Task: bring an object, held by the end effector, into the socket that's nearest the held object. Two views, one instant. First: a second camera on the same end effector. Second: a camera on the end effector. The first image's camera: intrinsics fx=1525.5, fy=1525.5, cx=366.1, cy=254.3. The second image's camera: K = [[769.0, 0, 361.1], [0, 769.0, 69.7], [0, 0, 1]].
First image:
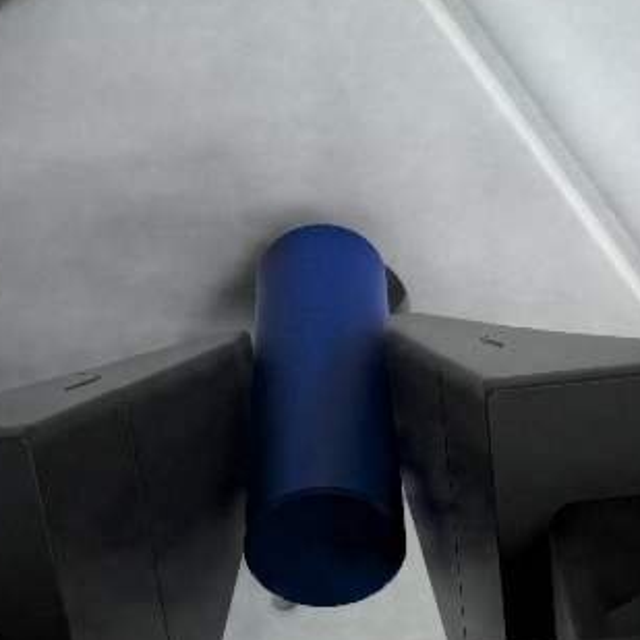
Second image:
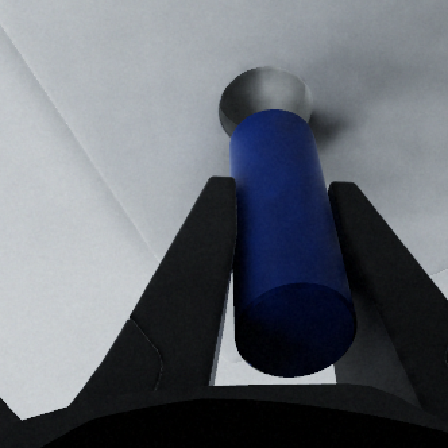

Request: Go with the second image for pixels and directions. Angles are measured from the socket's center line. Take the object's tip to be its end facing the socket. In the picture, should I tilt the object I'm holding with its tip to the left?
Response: Yes
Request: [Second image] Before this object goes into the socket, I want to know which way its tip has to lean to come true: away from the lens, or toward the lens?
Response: Toward the lens
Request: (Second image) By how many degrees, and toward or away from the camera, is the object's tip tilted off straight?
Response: 1.8 degrees, away from the camera.
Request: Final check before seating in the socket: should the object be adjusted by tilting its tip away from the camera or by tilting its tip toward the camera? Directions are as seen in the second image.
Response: It should be adjusted by tilting its tip 1.8° toward the camera.
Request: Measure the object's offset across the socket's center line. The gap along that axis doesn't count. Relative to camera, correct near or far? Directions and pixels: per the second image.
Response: Near
